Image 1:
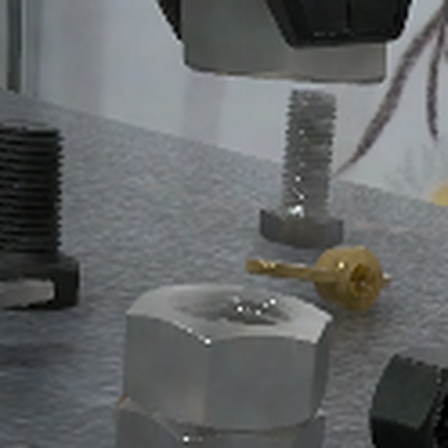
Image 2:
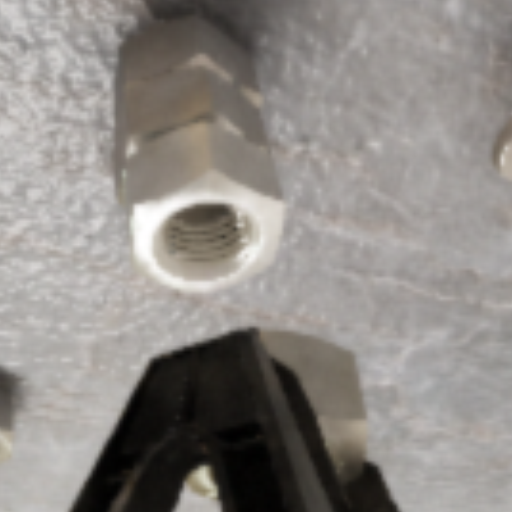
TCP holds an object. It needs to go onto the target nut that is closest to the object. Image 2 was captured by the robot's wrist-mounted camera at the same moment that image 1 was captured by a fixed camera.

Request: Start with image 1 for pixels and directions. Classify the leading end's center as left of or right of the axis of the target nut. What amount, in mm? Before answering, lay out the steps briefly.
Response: Leading end at (287, 77), target nut at (235, 305)
Gap along the axis ≈ 29.3 mm
Pushed straight on, it lands at (268, 305)
Its miss has a component of 32.7 px right
Scale that way ≈ 7.99 px/mm
Offset = 32.7 / 7.99 = 4.1 mm
Answer: right, 4.1 mm
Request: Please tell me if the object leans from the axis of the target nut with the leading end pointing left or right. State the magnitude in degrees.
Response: right, 5°
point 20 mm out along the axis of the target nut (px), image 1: (246, 149)
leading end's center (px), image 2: (266, 384)
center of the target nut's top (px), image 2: (207, 242)
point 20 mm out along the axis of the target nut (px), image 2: (227, 344)
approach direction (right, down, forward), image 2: [-0.17, -0.85, 0.50]
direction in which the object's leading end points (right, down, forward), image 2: [-0.09, -0.85, 0.53]
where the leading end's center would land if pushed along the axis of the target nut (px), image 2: (232, 228)
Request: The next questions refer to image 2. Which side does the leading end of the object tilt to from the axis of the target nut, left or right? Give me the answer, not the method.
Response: right
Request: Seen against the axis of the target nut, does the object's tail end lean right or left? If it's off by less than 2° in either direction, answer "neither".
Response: left
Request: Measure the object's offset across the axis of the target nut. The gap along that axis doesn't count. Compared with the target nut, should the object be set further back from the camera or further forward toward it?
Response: Further back
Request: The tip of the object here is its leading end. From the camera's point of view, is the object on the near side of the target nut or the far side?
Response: The near side.
